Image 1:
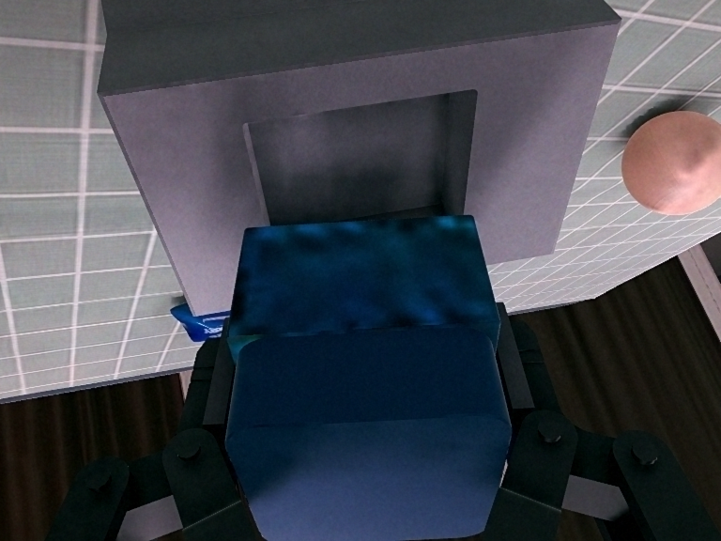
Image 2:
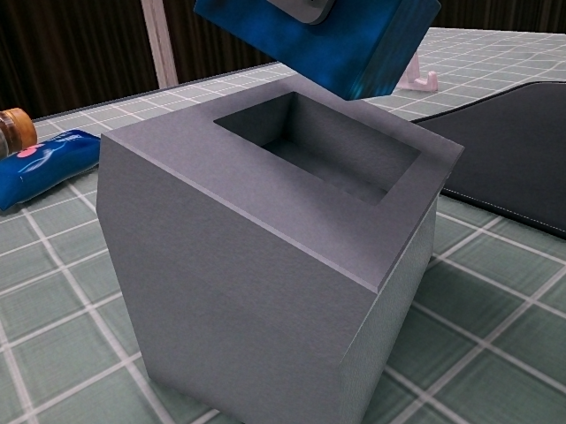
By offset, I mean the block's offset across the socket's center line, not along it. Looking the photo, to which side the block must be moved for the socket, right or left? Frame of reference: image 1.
Right
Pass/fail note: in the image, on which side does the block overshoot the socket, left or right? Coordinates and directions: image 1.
Left
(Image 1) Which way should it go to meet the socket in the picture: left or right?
Right
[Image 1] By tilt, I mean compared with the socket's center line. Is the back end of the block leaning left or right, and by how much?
Left, 8°
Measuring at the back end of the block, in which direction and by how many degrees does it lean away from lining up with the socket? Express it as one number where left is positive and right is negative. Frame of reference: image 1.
+8°
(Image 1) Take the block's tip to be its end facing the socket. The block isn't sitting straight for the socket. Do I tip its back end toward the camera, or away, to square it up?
Away
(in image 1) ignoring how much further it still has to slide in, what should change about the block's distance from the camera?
make it closer
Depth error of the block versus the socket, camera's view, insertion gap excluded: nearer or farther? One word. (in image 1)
farther
